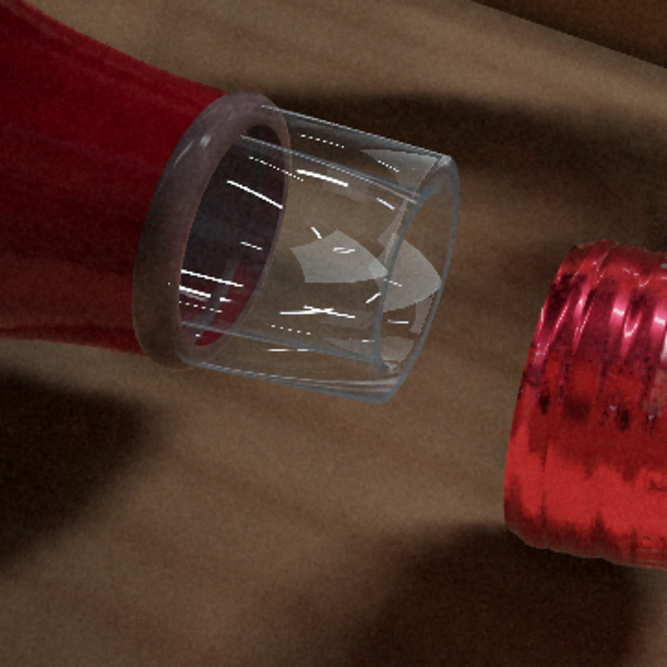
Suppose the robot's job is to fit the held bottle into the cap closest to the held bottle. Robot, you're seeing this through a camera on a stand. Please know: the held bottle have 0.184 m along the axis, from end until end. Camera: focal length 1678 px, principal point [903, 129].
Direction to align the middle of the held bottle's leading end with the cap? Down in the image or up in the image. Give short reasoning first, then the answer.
Leading end at [415, 279], cap at [550, 386]
Gap along the axis ≈ 16.0 mm
Pushed straight in, it lands at [578, 313]
Its miss has a component of 77.0 px up in the image
Scale that way ≈ 10.84 px/mm
Offset = 77.0 / 10.84 = 7.1 mm
Final answer: Down
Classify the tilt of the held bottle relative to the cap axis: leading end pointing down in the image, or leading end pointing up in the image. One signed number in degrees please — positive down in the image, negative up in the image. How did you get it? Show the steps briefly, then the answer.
Leading end at [415, 279]
30 mm back along its center line: [110, 203]
If it were straight, that would be at [109, 216]
The difference has a component of 12.7 px up in the image
At about 10.57 px/mm, that's 12.7 / 10.57 = 1.2 mm
Its rear end leans asin(1.2 / 30) = 2° that way, so its leading end points down in the image
Final answer: 2
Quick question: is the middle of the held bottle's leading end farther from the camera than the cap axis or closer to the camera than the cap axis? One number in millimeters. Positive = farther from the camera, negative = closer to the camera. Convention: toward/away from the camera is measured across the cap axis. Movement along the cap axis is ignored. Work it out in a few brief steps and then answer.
Leading end at [415, 279], cap at [550, 386]
Gap along the axis ≈ 16.0 mm
Pushed straight in, it lands at [578, 313]
Its miss has a component of 11.2 px farther from the camera
Scale that way ≈ 1.92 px/mm
Offset = 11.2 / 1.92 = 5.8 mm
Final answer: 5.8
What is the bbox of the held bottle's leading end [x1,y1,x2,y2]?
[364, 155, 460, 404]
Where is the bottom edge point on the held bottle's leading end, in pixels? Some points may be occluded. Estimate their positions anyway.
[377, 405]
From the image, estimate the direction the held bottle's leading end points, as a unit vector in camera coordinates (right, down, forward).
[0.97, 0.24, 0.00]
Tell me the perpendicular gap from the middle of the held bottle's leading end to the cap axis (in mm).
9.2
